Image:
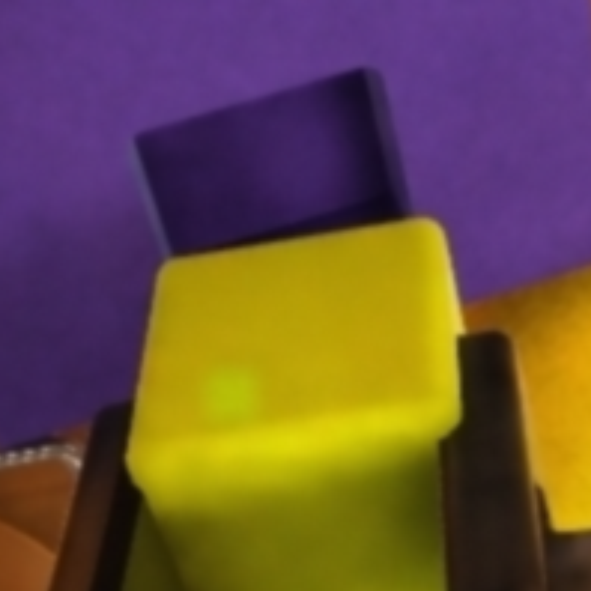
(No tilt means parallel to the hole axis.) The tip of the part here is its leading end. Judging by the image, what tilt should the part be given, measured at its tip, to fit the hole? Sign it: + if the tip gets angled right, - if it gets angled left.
-13°
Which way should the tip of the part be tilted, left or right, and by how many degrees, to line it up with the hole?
Left, 13 degrees
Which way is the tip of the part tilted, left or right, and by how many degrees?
Right, 13 degrees
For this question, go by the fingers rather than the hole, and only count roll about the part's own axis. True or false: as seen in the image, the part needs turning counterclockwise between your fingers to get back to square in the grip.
True
